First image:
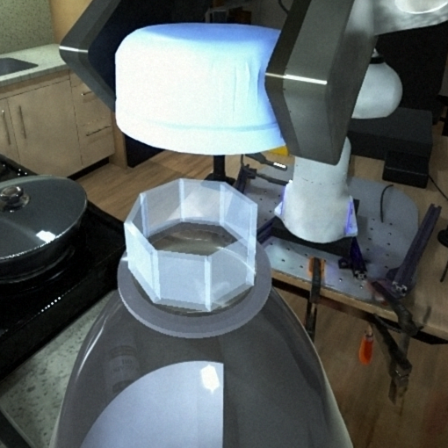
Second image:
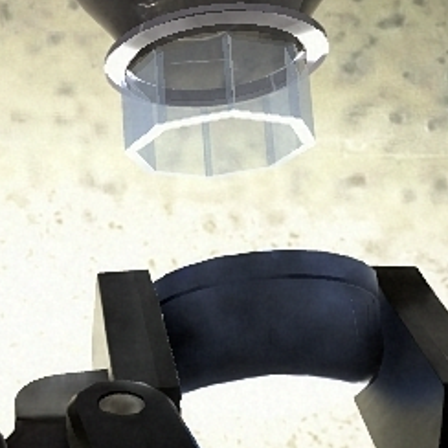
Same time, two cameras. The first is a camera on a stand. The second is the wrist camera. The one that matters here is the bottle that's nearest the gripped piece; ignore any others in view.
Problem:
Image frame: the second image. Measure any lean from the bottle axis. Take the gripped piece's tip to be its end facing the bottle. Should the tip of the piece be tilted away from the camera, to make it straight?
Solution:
No
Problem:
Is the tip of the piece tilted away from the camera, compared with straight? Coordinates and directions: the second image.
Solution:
Yes
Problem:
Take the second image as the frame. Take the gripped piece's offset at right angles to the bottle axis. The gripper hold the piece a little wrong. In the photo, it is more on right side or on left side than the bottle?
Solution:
Right side
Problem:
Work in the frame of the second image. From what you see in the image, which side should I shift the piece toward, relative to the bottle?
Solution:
The left
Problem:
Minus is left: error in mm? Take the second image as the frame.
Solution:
4 mm
